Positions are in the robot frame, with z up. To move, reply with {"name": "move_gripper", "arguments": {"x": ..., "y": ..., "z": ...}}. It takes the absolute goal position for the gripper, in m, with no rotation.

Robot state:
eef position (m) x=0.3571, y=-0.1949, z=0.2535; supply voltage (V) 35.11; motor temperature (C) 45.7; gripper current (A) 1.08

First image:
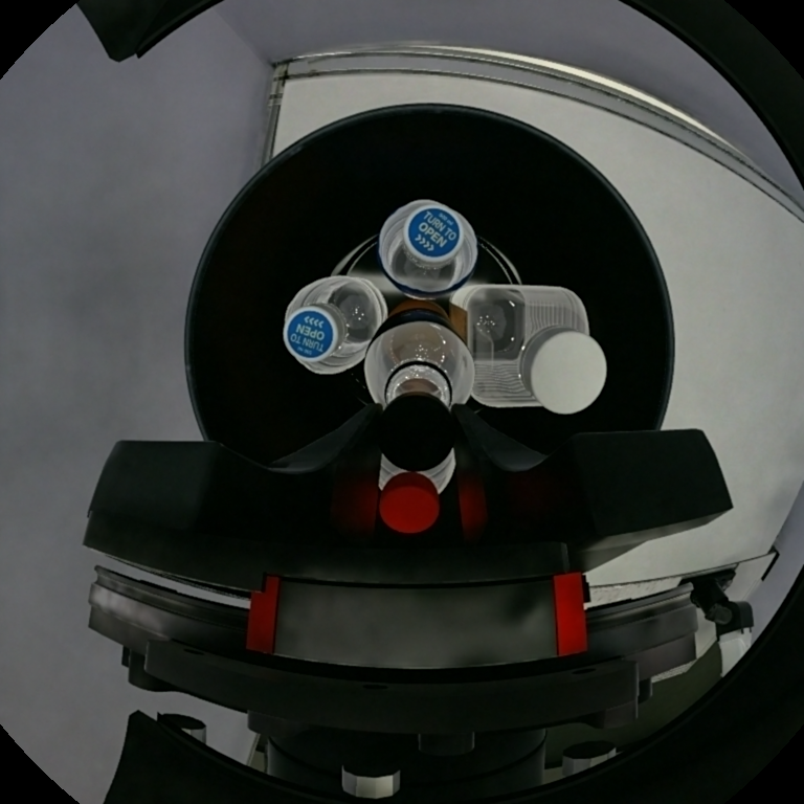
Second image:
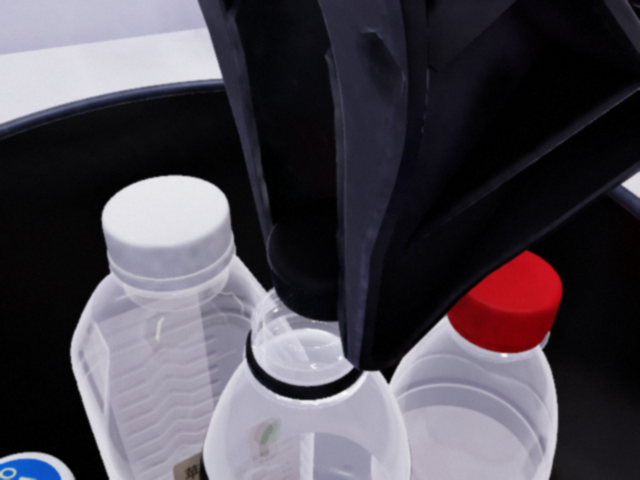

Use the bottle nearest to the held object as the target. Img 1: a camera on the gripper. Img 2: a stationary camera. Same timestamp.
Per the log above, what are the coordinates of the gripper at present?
x=0.3571, y=-0.1949, z=0.2535
